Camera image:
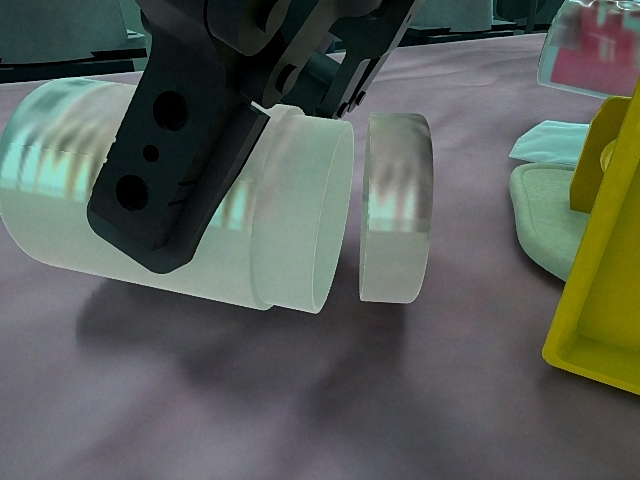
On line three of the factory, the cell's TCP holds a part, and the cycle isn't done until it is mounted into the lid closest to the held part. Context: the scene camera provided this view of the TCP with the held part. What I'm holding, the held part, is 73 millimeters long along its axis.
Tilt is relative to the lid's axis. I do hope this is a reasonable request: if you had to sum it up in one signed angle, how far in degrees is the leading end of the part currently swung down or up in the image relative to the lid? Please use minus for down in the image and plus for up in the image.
-7°
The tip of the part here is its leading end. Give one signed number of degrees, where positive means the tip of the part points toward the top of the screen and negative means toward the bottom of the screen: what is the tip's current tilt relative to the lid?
-7
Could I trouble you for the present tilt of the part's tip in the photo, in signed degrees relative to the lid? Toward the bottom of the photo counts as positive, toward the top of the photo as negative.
+7°
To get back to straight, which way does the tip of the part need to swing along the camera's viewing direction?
Away from the camera
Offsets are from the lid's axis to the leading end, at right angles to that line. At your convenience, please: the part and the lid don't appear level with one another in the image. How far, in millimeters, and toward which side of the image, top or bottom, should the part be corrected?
Toward the top, 3.2 mm
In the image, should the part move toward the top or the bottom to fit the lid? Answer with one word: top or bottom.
top
